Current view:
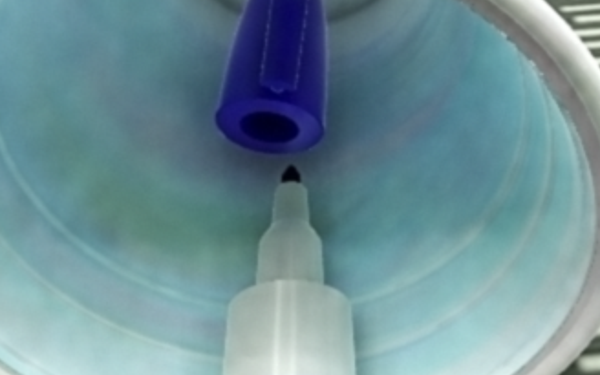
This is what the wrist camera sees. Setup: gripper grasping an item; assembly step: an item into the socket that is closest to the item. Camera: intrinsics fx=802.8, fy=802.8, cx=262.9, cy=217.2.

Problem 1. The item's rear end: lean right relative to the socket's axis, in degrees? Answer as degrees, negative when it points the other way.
+3
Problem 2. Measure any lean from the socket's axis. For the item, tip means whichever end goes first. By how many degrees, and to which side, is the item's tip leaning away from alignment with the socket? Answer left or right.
3 degrees, left
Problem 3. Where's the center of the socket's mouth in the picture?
(269, 127)
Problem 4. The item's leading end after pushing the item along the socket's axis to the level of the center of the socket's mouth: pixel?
(293, 139)
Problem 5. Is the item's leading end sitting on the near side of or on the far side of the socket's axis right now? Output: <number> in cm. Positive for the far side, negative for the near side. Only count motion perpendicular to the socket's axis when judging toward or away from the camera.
+0.28
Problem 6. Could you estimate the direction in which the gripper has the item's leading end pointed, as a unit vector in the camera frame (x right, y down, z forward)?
[0.03, -0.67, 0.74]
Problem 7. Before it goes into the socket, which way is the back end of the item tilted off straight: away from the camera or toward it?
The back end is tilted 10° toward the camera.
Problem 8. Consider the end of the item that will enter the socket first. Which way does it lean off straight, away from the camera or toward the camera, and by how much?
Away from the camera, 10°
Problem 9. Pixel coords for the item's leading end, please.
(291, 165)
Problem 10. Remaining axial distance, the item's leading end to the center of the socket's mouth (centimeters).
0.74 cm
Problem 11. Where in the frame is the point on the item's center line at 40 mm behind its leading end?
(290, 316)
